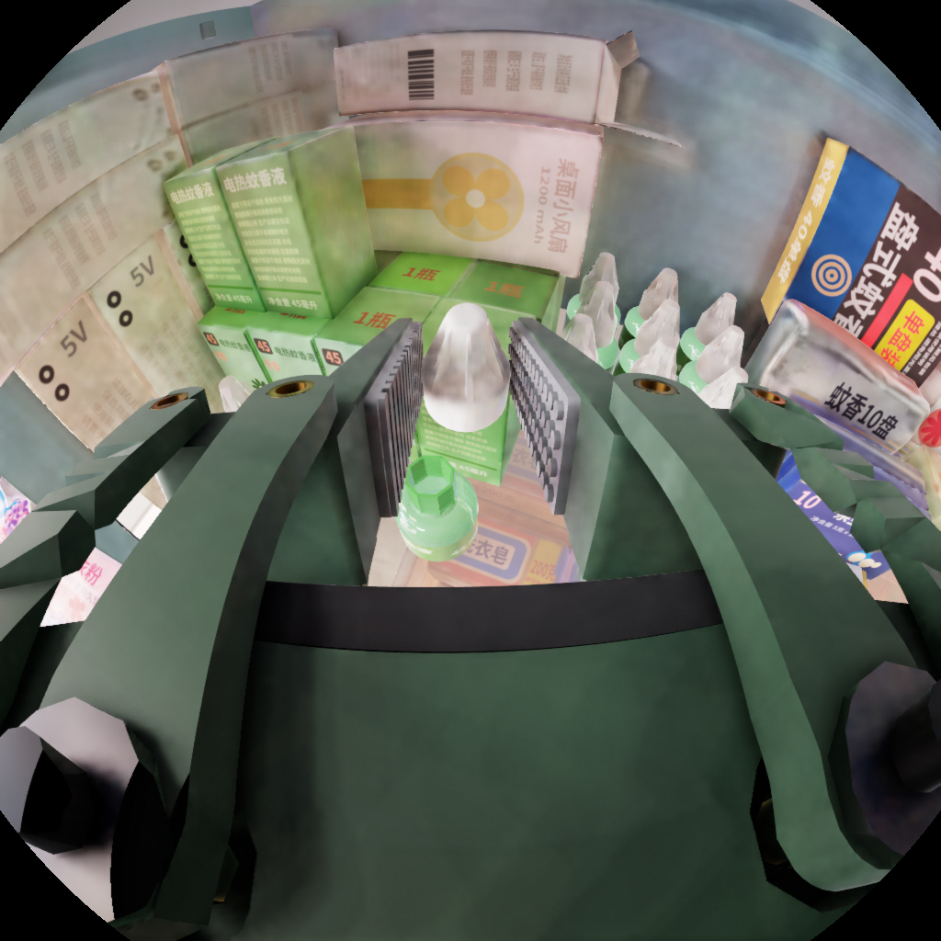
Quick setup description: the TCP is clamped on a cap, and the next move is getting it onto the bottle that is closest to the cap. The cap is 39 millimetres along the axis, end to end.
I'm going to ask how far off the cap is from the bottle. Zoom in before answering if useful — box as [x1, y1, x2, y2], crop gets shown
[310, 220, 670, 580]
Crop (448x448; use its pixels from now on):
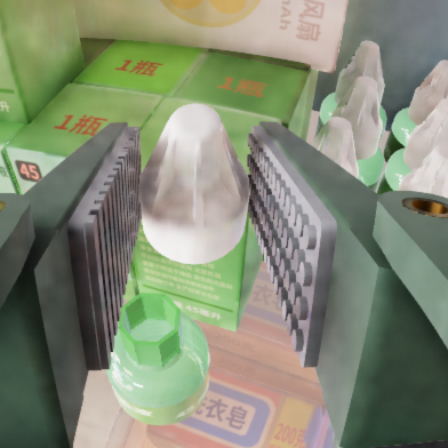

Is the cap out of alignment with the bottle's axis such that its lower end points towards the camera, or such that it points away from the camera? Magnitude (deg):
away, 13 degrees

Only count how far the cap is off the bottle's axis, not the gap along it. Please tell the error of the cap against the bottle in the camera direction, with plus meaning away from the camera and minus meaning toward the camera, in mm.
+2 mm

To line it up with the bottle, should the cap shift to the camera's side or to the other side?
the camera's side

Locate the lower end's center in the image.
[193, 217]

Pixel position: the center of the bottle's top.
[149, 318]

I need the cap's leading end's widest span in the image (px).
103 px

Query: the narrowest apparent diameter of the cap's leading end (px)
89 px

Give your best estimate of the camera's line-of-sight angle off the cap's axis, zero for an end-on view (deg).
30 degrees

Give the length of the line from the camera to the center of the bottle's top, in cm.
16.6 cm

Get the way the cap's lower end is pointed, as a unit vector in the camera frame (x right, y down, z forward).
[-0.02, 0.32, 0.95]

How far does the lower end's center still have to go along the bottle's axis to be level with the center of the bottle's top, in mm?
45 mm

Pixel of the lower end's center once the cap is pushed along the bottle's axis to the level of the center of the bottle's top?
[196, 309]

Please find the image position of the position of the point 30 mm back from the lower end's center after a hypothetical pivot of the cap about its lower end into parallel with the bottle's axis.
[191, 126]
